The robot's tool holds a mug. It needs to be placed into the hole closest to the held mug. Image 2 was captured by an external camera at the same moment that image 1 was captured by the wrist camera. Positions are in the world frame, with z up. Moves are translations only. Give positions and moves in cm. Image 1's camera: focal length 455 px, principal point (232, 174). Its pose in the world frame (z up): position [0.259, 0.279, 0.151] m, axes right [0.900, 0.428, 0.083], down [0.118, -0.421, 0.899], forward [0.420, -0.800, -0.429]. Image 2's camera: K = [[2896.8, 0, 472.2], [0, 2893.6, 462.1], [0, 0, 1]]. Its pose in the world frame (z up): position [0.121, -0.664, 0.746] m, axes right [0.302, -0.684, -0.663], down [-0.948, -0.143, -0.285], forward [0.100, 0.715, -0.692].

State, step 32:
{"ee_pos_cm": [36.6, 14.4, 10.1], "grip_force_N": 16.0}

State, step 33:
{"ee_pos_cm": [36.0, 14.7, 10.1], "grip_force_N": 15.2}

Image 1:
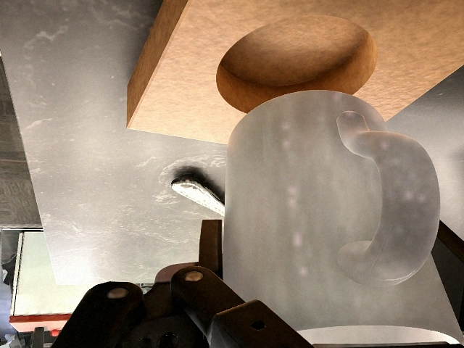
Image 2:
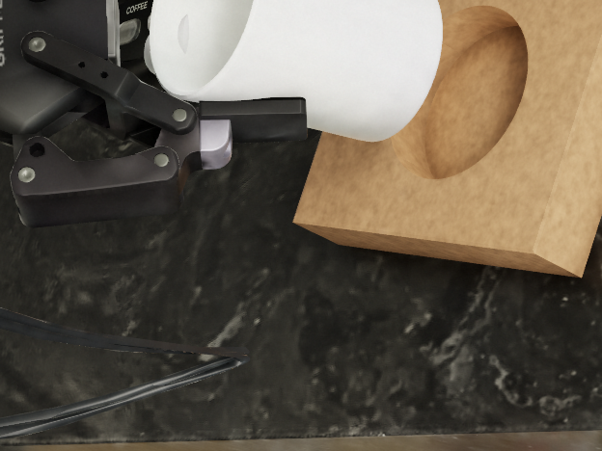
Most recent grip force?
15.2 N
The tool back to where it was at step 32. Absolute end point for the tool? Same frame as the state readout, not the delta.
[36.6, 14.4, 10.1]
